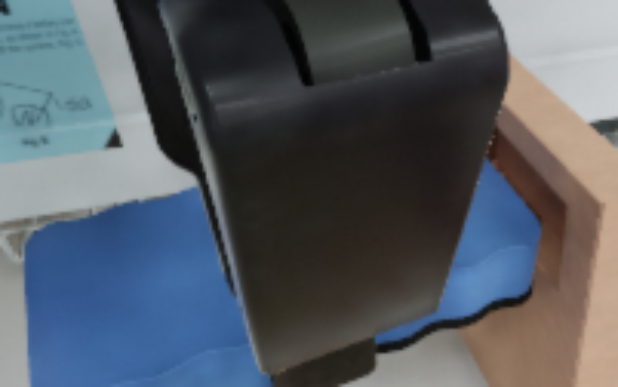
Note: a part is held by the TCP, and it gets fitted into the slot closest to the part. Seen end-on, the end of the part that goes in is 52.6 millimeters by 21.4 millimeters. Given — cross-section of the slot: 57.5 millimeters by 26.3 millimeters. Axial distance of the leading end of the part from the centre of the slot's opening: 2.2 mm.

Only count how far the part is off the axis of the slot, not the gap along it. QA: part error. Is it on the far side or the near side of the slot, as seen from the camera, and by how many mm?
Far side, 5.9 mm

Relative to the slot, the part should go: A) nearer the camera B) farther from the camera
A

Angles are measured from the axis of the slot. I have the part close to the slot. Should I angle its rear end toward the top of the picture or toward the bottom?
Top

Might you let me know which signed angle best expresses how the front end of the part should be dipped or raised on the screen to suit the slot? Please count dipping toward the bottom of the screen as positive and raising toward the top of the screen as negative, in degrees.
+3°

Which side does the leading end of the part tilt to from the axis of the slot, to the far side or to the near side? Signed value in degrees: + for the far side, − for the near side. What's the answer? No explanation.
3

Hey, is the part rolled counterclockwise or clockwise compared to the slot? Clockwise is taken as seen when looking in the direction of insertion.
clockwise

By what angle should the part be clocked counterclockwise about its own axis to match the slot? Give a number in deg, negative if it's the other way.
5
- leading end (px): (496,202)
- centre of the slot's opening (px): (508,184)
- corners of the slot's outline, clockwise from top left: (465,91), (568,205), (558,292), (465,169)
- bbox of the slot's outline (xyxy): [465, 91, 568, 292]
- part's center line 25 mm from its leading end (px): (410,229)
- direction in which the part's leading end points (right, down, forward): [0.87, -0.27, 0.40]
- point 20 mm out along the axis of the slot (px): (436,202)
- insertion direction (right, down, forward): [0.91, -0.23, 0.35]
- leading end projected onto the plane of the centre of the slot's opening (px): (504,200)
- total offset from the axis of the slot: 7.1 mm
